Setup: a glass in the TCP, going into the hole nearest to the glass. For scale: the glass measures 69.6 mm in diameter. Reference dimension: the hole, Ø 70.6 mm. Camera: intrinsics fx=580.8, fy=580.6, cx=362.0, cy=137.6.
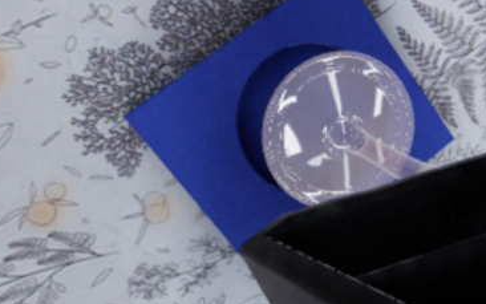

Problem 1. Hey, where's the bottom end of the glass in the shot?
(340, 131)

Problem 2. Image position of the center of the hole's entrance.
(315, 120)

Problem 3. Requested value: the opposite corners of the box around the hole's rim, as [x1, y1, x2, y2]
[236, 42, 388, 197]

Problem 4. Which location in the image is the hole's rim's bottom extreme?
(316, 197)

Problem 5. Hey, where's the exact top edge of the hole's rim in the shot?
(315, 41)

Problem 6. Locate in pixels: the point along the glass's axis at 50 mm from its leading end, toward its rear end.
(390, 160)

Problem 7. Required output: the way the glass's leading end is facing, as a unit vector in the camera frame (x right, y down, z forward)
[-0.39, -0.22, 0.90]

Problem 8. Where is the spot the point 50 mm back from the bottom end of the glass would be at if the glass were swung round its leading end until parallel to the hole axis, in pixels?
(378, 140)

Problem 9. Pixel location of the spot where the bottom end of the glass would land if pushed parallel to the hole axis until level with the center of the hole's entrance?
(332, 129)

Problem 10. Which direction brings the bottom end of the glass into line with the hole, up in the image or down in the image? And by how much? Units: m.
Up, 0.004 m

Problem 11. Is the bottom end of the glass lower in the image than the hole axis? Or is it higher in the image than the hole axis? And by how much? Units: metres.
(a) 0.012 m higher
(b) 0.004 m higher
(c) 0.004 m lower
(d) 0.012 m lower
c

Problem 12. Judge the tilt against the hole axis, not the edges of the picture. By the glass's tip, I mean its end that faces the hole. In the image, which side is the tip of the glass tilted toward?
Left

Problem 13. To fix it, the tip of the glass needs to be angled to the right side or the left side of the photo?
It needs to be angled to the right side.

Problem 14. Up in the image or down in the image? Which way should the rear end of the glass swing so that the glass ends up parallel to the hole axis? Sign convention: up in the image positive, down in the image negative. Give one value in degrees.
8

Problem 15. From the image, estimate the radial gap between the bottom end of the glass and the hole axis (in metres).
0.009 m
